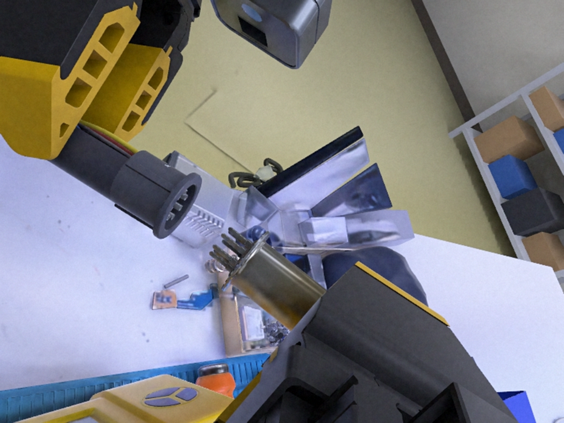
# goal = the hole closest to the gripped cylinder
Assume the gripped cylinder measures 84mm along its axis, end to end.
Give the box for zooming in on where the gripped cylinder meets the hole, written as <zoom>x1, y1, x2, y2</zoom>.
<zoom>120, 140, 330, 350</zoom>
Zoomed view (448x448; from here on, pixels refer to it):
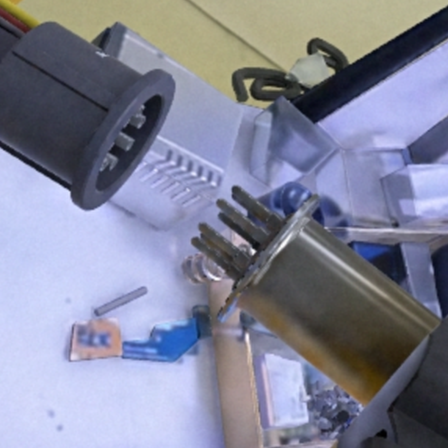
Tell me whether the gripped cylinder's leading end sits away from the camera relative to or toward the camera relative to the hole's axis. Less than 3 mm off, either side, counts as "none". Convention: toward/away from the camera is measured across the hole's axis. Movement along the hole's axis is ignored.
none
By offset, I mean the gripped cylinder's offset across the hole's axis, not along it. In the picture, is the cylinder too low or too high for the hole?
It's too low in the picture.
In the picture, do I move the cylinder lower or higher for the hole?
Move it higher in the picture.
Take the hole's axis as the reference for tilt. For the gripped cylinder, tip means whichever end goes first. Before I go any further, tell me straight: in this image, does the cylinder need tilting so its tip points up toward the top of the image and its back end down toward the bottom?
No
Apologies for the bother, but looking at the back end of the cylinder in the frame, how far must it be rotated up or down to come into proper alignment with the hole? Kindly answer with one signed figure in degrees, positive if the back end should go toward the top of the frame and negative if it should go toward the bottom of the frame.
+6°
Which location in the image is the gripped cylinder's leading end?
[213, 212]
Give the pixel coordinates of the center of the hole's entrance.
[130, 143]
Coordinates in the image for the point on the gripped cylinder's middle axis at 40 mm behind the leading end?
[385, 348]
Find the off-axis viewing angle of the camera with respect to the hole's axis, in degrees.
76°
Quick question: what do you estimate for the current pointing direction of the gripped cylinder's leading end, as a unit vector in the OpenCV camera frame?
[-0.79, -0.61, 0.07]
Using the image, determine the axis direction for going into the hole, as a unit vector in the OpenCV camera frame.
[-0.85, -0.52, 0.04]
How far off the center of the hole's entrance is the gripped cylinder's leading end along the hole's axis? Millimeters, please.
20.4 mm
